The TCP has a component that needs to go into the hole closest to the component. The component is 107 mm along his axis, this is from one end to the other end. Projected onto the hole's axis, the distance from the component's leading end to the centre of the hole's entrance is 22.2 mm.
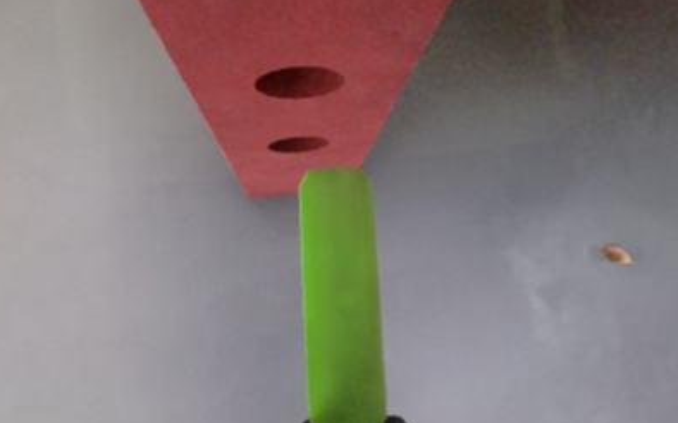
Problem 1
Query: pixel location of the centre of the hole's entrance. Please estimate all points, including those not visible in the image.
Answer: [300, 83]
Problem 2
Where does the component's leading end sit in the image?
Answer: [335, 170]
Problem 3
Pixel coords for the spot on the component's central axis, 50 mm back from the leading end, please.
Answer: [347, 399]
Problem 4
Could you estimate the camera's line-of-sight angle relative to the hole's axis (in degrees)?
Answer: 64°
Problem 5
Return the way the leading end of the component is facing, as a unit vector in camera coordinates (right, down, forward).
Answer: [-0.06, -1.00, -0.06]
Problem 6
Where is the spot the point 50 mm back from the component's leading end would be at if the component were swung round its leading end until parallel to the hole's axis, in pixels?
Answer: [367, 405]
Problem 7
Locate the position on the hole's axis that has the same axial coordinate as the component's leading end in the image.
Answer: [313, 180]
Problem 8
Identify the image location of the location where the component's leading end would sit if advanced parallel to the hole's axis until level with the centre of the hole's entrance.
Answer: [321, 68]
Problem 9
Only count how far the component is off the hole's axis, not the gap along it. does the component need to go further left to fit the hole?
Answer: yes
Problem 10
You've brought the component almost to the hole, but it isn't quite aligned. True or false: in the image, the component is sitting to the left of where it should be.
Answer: False
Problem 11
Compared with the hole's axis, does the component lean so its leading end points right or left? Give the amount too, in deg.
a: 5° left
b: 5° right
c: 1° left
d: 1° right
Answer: b
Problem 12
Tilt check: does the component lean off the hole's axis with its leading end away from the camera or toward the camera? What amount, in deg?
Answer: Toward, 5°
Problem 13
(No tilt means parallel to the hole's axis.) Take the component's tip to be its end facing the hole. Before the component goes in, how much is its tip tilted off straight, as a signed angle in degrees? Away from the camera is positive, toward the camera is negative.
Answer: -5°
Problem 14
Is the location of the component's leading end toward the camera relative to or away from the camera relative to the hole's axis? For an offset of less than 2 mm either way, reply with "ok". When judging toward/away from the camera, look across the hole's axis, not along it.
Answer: Toward
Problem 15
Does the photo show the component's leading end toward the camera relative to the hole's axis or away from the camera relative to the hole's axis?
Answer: Toward
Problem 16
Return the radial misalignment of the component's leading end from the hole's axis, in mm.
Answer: 7.3 mm
